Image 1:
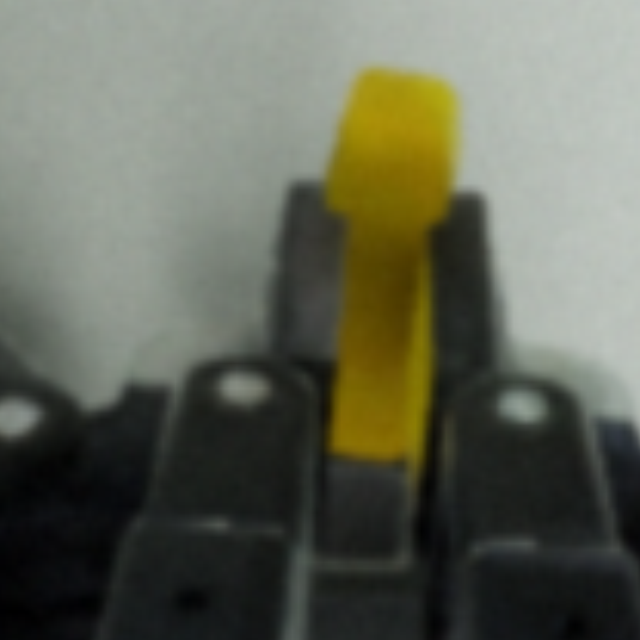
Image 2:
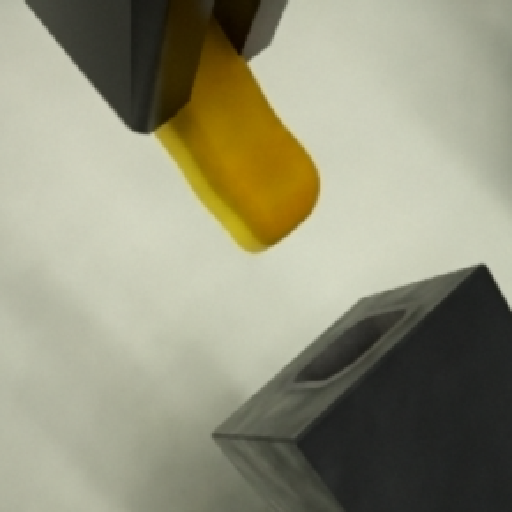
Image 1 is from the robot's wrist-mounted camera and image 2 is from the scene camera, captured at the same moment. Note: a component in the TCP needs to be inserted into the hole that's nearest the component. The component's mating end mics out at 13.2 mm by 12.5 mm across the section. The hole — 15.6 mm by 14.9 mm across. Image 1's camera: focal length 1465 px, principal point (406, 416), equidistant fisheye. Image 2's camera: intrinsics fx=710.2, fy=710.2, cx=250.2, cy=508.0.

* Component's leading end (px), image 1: (366, 432)
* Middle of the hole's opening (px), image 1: (347, 515)
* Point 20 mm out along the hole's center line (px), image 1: (353, 417)
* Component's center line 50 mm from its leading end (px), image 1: (397, 125)
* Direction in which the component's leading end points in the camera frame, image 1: [-0.08, 0.62, 0.78]
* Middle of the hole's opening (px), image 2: (347, 347)
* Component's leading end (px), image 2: (287, 236)
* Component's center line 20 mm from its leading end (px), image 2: (199, 93)
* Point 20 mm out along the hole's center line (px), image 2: (265, 223)
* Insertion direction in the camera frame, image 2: [0.59, 0.73, 0.35]
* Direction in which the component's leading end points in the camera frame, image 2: [0.56, 0.74, 0.38]
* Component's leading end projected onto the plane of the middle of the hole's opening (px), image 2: (355, 339)
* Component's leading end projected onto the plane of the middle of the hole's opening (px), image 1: (360, 514)

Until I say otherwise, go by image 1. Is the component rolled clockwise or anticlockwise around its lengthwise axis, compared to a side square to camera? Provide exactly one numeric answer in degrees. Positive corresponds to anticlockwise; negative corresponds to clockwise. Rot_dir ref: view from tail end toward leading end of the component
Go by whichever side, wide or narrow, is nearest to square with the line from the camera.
-6

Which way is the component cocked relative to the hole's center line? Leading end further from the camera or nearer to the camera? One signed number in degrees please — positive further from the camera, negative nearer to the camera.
+2

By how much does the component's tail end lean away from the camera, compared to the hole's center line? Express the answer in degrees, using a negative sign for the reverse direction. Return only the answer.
-2

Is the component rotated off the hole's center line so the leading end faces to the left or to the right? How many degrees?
Left, 1°

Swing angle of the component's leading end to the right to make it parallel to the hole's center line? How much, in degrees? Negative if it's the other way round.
+1

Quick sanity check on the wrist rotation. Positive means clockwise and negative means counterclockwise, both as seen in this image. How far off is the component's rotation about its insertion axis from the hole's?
9°

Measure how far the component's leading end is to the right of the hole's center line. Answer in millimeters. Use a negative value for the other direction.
+2

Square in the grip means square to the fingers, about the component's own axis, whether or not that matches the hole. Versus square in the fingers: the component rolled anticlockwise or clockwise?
Clockwise
